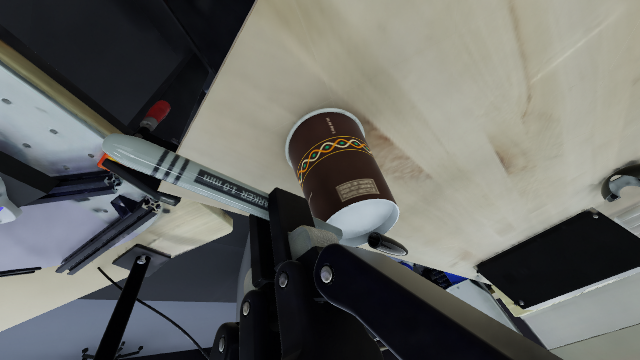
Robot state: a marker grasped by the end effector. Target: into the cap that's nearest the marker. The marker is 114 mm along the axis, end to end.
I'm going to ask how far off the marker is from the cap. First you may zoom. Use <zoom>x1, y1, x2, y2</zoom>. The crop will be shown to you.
<zoom>290, 200, 390, 300</zoom>
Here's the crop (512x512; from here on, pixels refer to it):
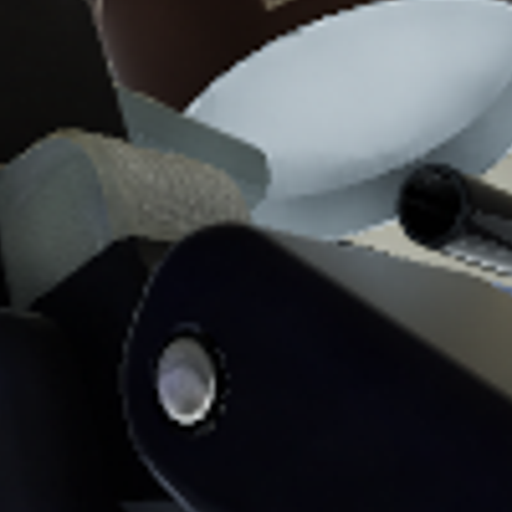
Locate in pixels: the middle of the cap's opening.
x=430, y=204
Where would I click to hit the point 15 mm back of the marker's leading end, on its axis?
x=155, y=143
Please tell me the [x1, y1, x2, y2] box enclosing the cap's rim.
[402, 170, 460, 239]
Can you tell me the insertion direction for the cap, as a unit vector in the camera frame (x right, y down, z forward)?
[0.71, 0.39, 0.58]
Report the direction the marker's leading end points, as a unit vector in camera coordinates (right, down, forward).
[0.72, 0.42, 0.55]
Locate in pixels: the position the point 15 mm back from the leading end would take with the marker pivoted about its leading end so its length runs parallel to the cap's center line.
x=156, y=149
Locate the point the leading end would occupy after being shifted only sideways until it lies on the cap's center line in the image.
x=234, y=127
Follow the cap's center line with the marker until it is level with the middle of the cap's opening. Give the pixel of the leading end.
x=442, y=249
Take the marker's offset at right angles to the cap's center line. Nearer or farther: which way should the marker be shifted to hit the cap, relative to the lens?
Farther
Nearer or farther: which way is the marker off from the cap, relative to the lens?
Nearer
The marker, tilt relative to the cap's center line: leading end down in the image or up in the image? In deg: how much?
down, 2°
